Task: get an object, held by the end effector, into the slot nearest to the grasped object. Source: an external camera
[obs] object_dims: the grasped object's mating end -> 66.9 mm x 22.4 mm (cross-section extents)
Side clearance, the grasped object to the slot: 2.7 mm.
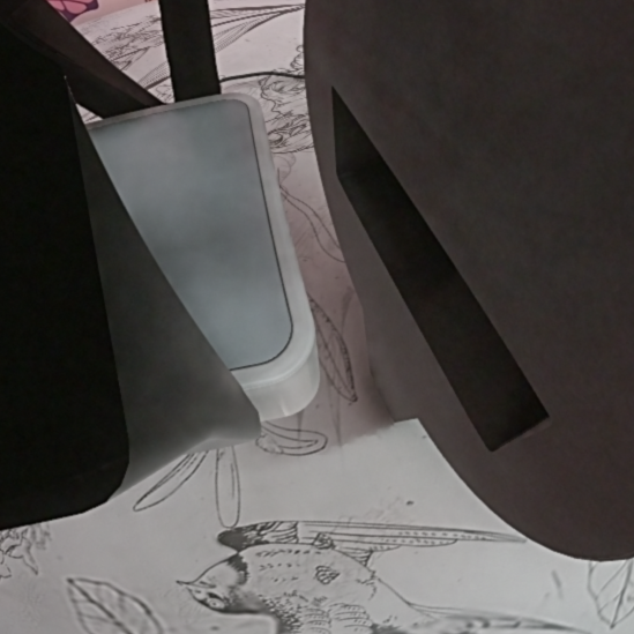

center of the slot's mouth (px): (407, 258)
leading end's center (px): (285, 225)
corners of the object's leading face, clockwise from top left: (259, 93), (321, 348), (325, 391), (268, 163)
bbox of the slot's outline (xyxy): [331, 83, 554, 454]
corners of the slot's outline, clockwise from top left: (331, 83), (554, 423), (489, 454), (336, 177)
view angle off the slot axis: 71.3°
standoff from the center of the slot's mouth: 17.6 mm
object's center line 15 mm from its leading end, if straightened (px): (211, 249)
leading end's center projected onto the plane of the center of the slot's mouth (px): (368, 198)

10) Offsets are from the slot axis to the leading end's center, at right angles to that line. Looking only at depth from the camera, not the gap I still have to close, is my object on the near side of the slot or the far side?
It's on the far side.

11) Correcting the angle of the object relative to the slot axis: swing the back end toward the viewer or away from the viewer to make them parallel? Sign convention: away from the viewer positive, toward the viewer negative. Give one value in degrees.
-1.0

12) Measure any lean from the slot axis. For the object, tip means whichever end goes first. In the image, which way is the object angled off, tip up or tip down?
Tip down

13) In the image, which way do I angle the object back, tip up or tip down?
Tip up
